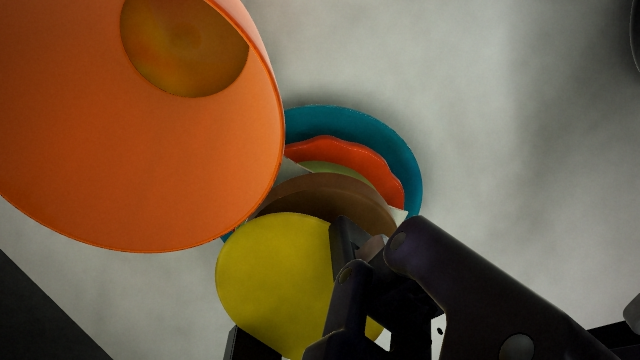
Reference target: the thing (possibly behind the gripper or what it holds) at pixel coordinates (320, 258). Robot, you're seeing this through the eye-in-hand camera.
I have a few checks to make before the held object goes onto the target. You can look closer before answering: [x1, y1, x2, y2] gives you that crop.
[130, 30, 460, 360]
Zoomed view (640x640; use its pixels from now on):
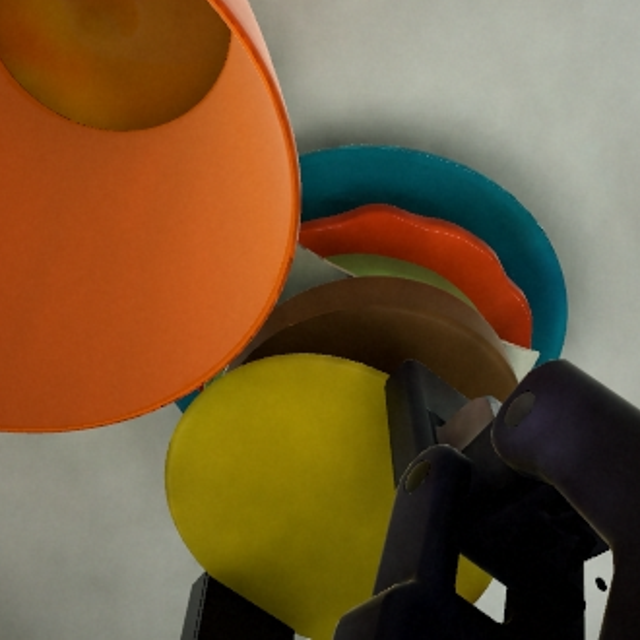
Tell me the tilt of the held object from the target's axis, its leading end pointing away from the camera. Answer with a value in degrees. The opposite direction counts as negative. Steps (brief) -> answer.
If it were straight, the held object would be seen about 47° from end-on
It's seen about 32° from end-on
Its tail end leans 47 - 32 = 15° towards the camera, so its leading end points away from the camera
So: 15
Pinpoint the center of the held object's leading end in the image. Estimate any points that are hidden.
(333, 504)
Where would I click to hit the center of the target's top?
(369, 444)
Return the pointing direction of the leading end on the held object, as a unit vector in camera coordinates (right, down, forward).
[-0.05, -0.31, 0.95]
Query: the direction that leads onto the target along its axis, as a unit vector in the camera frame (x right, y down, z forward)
[-0.05, -0.55, 0.83]
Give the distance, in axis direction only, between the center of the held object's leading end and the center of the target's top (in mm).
16.4
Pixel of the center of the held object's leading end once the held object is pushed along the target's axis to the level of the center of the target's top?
(332, 444)
